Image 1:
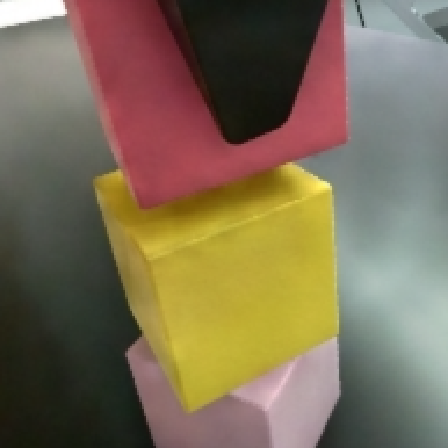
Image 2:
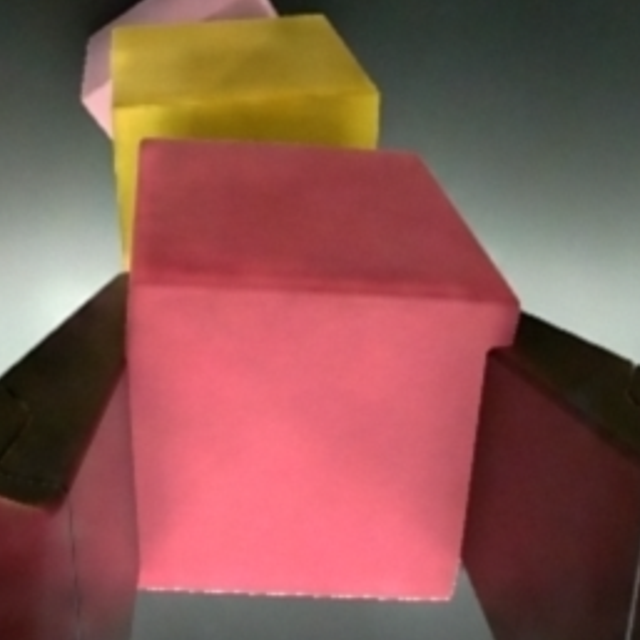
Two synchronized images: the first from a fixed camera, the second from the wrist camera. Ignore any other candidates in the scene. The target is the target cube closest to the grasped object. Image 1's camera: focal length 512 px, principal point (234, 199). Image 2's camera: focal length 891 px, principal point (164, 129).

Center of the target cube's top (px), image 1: (202, 180)
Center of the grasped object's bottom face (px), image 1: (214, 141)
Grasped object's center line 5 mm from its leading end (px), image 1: (210, 116)
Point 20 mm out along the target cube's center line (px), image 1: (182, 75)
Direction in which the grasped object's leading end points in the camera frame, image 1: [0.15, 0.84, 0.53]
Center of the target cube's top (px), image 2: (247, 216)
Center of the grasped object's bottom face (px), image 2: (263, 268)
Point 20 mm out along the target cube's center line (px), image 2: (270, 301)
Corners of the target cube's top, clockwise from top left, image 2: (109, 105), (382, 89), (370, 314), (127, 331)
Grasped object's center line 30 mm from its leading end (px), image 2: (295, 421)
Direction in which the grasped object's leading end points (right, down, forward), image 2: [0.00, -0.36, 0.93]
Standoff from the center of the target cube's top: 6 mm
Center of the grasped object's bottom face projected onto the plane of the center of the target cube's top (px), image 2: (256, 243)
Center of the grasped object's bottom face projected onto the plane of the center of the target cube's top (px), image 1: (219, 171)
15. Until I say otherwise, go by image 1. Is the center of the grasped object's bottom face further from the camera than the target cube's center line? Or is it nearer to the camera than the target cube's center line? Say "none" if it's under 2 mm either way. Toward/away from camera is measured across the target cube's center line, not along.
Further
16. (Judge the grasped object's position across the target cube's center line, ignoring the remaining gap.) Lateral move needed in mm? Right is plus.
-4 mm
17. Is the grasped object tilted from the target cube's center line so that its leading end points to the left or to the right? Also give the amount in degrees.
Right, 1 deg
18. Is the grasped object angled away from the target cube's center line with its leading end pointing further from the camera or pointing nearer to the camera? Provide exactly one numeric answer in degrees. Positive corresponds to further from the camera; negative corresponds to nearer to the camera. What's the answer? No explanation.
3
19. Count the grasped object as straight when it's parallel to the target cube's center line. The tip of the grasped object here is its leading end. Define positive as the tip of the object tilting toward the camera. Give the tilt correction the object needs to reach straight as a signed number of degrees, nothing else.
3
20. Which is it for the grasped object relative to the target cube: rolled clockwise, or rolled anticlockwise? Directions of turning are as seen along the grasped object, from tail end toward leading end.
Clockwise
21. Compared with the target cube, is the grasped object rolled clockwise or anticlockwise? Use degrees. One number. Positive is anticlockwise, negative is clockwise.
-7
